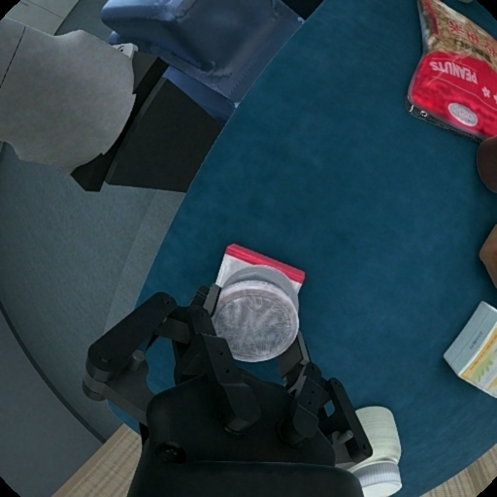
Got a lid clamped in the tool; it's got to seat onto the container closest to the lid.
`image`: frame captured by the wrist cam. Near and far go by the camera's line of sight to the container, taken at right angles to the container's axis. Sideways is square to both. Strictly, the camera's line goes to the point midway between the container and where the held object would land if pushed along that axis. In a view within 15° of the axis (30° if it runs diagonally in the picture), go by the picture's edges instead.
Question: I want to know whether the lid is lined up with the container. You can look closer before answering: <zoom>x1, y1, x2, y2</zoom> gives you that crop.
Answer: <zoom>150, 240, 310, 400</zoom>
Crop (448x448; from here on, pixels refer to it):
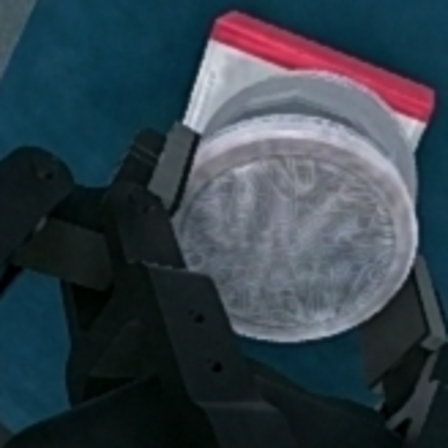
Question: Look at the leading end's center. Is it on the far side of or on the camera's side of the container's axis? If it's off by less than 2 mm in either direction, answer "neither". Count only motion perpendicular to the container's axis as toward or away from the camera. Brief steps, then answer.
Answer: Leading end at (287, 227), container at (294, 198)
Gap along the axis ≈ 9.3 mm
Pushed straight on, it lands at (295, 212)
Its miss has a component of 11.7 px away from the camera
Scale that way ≈ 3.35 px/mm
Offset = 11.7 / 3.35 = 3.5 mm
Answer: Far side
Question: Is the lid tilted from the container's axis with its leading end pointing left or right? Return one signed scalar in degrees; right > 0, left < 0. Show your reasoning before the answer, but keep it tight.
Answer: Leading end at (287, 227)
10 mm back along its center line: (287, 249)
If it were straight, that would be at (277, 245)
The difference has a component of 10.5 px right
At about 4.22 px/mm, that's 10.5 / 4.22 = 2.5 mm
Its back end leans asin(2.5 / 10) = 14° that way, so its leading end points left
Answer: -14
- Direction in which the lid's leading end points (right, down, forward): [0.02, -0.26, 0.97]
